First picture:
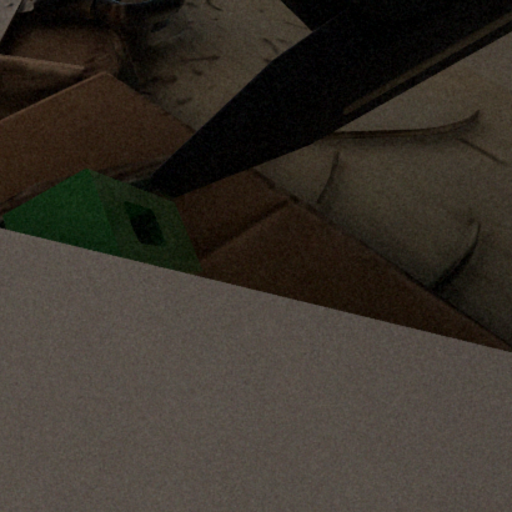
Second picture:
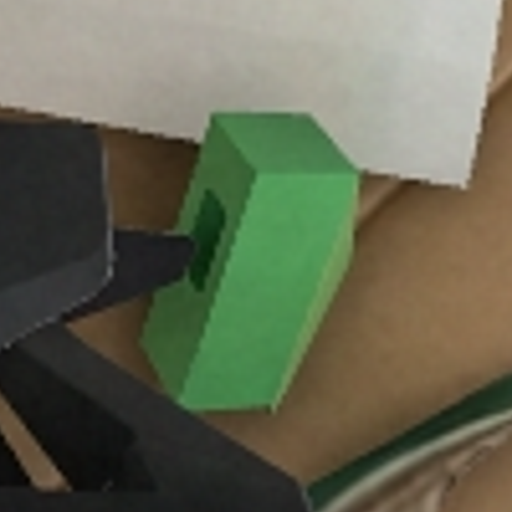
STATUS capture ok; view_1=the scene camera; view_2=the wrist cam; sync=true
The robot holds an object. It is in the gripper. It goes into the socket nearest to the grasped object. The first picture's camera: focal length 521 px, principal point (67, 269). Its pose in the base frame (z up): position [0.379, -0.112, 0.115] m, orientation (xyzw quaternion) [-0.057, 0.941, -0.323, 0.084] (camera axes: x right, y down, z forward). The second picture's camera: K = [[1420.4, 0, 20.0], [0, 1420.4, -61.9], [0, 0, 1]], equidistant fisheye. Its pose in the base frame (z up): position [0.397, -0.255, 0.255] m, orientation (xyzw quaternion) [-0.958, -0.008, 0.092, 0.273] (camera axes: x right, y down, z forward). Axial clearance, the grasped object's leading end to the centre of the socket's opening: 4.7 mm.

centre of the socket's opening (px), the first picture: (146, 225)
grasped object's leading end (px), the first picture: (157, 189)
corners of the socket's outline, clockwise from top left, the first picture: (121, 199), (152, 209), (167, 247), (138, 243)
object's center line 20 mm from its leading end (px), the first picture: (258, 126)
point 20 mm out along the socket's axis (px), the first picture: (249, 175)
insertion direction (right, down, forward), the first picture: [-0.81, 0.38, 0.44]
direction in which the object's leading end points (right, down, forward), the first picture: [-0.80, 0.48, 0.36]
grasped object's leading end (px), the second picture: (189, 257)
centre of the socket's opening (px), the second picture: (204, 240)
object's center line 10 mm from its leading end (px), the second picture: (132, 265)
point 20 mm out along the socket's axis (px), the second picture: (86, 241)
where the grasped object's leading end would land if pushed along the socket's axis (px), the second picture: (217, 256)
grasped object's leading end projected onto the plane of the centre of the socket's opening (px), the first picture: (135, 200)

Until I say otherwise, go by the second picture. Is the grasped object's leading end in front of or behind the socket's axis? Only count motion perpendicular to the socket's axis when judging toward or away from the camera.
in front

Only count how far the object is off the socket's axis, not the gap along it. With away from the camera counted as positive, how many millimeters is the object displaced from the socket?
-4 mm

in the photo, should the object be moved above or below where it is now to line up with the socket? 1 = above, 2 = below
1

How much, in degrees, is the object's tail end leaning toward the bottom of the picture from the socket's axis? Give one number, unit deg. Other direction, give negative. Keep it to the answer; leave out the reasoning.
7

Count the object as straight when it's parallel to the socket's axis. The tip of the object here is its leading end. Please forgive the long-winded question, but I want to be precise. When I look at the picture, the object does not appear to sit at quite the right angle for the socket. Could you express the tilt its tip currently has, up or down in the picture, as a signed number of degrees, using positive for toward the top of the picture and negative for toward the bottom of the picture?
+7°

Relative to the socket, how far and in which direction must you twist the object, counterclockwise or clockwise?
Twist it 11° counterclockwise.

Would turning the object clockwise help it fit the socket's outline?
No.

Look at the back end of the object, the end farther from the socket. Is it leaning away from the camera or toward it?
Toward it

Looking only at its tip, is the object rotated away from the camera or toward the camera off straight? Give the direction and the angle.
Away from the camera, 3°

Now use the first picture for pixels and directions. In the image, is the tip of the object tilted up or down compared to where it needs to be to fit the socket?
down

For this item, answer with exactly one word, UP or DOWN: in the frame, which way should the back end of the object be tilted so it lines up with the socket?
DOWN

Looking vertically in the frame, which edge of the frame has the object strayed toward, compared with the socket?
The top edge

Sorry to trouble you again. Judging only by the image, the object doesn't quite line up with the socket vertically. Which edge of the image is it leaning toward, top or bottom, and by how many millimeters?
Top, 5 mm
